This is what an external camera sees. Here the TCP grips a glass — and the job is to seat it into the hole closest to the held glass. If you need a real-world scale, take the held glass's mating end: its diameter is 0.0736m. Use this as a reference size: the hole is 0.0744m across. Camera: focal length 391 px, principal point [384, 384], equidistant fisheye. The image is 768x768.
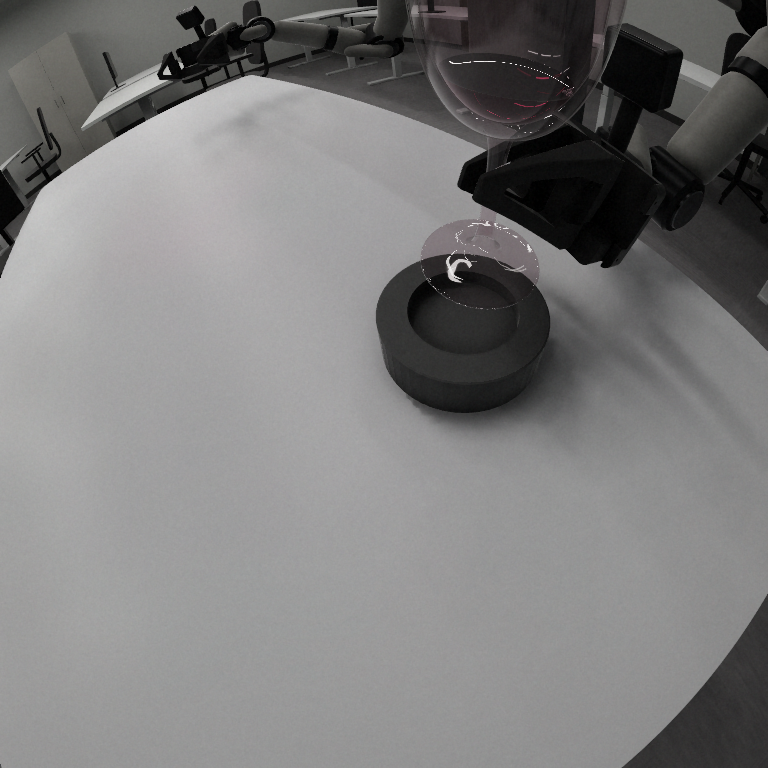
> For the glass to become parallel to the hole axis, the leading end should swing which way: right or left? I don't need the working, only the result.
right
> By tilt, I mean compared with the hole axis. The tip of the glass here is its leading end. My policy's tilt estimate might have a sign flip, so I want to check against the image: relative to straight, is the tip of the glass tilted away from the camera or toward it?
The tip is tilted away from the camera.
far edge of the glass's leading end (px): [482, 223]
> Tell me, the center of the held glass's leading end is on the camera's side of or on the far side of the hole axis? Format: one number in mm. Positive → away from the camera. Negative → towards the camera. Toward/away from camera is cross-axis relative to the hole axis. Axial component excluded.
10.1
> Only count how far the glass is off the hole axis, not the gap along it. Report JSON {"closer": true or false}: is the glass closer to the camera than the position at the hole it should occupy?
{"closer": false}
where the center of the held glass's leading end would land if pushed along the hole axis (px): [476, 299]
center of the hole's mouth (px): [463, 308]
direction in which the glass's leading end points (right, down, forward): [0.07, 0.42, 0.90]
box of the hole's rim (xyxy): [407, 271, 519, 354]
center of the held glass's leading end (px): [480, 262]
